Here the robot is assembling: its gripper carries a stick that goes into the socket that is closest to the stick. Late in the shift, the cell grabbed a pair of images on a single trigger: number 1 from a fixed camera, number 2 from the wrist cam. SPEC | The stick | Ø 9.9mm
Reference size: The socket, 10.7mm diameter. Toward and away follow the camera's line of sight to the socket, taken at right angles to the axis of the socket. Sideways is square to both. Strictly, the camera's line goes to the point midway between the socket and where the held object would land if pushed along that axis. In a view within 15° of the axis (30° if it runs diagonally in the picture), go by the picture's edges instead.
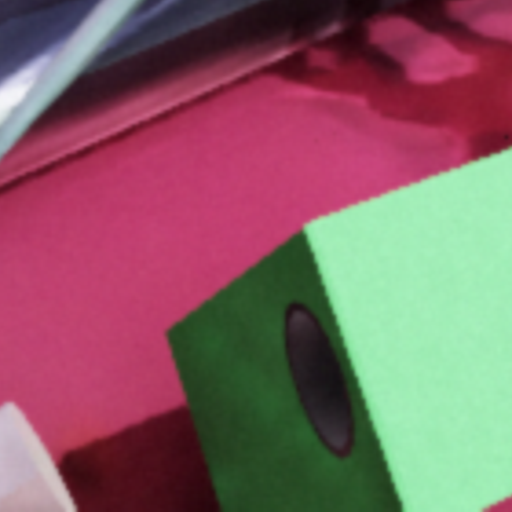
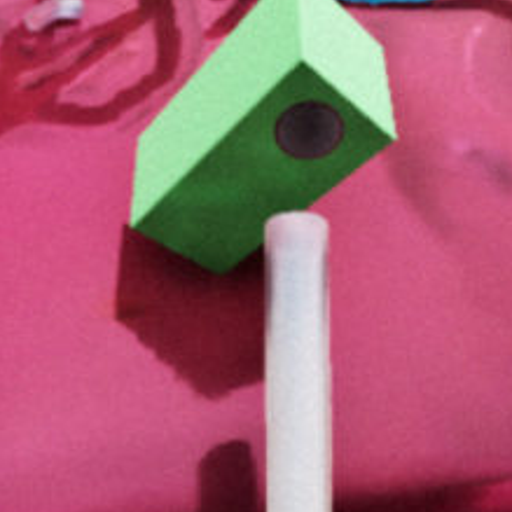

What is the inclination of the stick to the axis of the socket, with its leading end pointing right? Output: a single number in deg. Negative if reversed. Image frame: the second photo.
3
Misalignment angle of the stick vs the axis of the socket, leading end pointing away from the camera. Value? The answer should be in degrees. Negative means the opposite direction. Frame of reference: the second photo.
-21
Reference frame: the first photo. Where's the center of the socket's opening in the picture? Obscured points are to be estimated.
[317, 379]
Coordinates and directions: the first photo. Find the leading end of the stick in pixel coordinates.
[43, 460]
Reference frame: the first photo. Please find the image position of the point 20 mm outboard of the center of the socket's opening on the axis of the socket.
[73, 480]
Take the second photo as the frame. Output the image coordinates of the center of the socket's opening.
[309, 131]
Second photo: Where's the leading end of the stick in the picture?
[296, 224]
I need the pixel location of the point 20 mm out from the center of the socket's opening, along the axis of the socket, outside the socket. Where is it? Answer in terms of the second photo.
[315, 217]
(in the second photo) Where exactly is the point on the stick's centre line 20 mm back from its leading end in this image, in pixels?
[297, 347]
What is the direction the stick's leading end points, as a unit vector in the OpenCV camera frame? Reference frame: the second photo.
[-0.01, -0.99, 0.12]
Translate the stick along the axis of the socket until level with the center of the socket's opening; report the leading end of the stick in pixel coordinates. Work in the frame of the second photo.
[291, 132]
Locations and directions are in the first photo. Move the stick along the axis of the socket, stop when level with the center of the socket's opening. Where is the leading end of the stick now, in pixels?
[300, 356]
